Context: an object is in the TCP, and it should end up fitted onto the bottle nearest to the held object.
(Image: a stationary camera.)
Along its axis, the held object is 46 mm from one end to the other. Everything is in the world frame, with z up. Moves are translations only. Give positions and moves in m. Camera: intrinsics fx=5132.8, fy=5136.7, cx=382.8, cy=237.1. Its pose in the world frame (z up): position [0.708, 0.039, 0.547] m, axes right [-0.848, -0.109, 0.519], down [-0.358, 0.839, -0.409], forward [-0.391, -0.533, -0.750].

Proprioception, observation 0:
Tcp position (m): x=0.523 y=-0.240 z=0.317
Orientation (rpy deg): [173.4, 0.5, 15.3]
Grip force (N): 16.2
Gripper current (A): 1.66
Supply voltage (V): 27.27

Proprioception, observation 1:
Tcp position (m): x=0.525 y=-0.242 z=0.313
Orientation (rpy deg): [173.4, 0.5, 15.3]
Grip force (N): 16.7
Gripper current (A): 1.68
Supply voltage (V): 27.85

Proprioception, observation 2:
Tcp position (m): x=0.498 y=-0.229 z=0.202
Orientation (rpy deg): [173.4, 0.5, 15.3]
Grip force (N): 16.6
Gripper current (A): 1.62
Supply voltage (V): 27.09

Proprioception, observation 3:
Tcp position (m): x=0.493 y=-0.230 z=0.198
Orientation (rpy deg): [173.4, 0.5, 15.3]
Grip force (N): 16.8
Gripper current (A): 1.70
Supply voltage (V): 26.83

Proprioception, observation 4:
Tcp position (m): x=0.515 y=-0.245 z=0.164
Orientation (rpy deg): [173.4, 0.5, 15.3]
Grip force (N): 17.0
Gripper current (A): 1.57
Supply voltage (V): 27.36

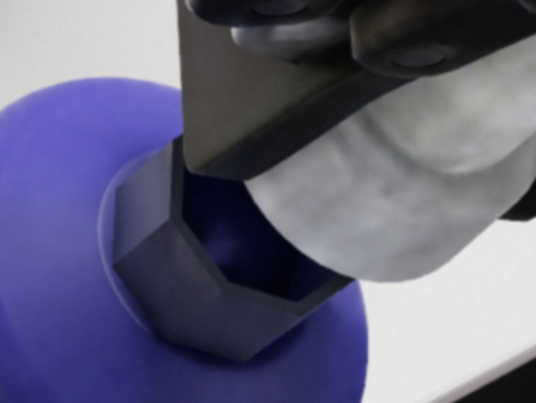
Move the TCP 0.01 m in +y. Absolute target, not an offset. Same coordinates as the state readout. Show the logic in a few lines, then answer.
Now at x=0.515 y=-0.245 z=0.164
Move by x=0.000 y=0.010 z=0.000
x: 0.515 + 0.000 = 0.515
y: -0.245 + 0.010 = -0.235
z: 0.164 + 0.000 = 0.164
So: x=0.515 y=-0.235 z=0.164
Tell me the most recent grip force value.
17.0 N
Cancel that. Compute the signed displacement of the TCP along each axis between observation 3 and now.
x=0.022 y=-0.015 z=-0.034
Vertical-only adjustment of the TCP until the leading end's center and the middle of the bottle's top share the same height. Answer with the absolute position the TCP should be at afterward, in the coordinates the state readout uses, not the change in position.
x=0.515 y=-0.245 z=0.155
